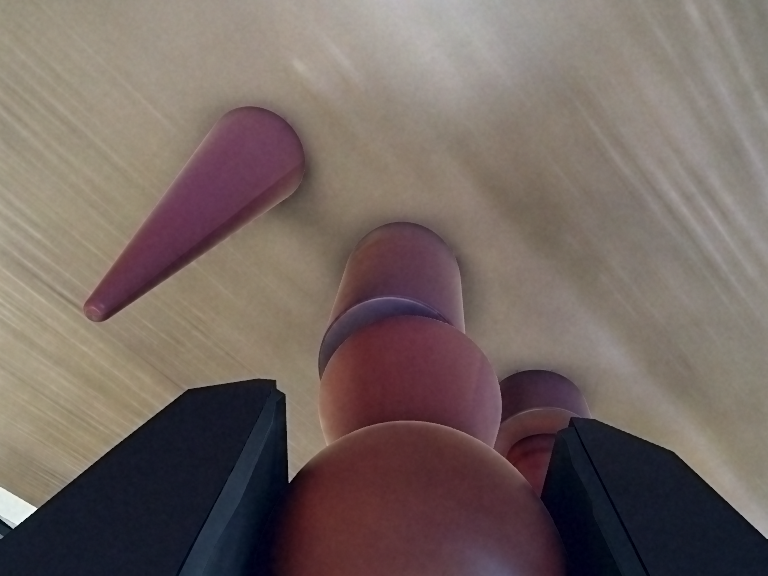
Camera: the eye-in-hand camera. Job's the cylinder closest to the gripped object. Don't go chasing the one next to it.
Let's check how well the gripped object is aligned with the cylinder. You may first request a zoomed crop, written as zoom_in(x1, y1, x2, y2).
zoom_in(240, 126, 690, 576)
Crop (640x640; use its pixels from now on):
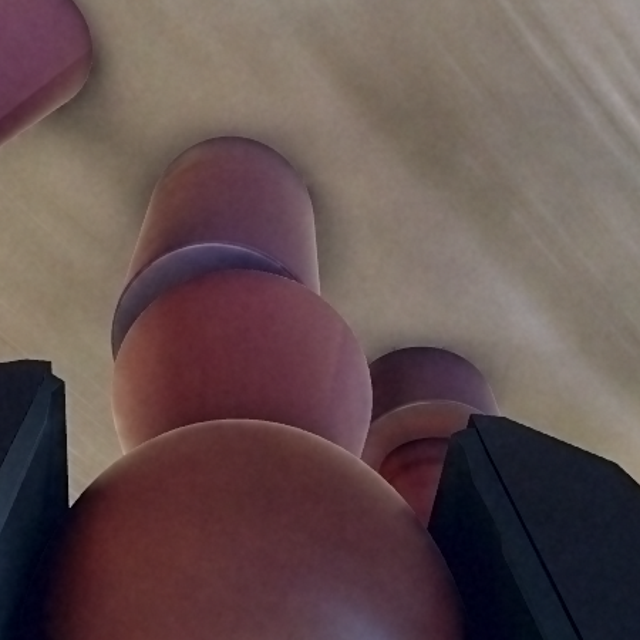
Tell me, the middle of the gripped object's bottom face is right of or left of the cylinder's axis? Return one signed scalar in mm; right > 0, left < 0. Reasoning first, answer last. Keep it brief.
Leading end at (240, 397), cylinder at (216, 354)
Gap along the axis ≈ 9.7 mm
Pushed straight on, it lands at (242, 354)
Its miss has a component of 26.5 px right
Scale that way ≈ 6.23 px/mm
Offset = 26.5 / 6.23 = 4.3 mm
Final answer: +4.3
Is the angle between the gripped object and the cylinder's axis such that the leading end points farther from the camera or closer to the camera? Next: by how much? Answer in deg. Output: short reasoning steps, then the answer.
If it were straight, the gripped object would be seen about 43° from end-on
It's seen about 18° from end-on
Its rear end leans 43 - 18 = 25° closer to the camera, so its leading end points farther from the camera
Final answer: farther, 25°
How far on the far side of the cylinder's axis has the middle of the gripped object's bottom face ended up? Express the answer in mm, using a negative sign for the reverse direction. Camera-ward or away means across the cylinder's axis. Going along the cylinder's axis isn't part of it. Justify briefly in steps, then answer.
Leading end at (240, 397), cylinder at (216, 354)
Gap along the axis ≈ 9.7 mm
Pushed straight on, it lands at (242, 354)
Its miss has a component of 2.0 px closer to the camera
Scale that way ≈ 4.82 px/mm
Offset = 2.0 / 4.82 = 0.4 mm
Final answer: -0.4
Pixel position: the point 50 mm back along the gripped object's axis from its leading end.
(229, 596)
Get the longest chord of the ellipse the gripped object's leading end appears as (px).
261 px
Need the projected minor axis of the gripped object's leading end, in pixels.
251 px
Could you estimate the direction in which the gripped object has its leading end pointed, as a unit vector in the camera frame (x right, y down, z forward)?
[0.07, -0.09, 0.99]
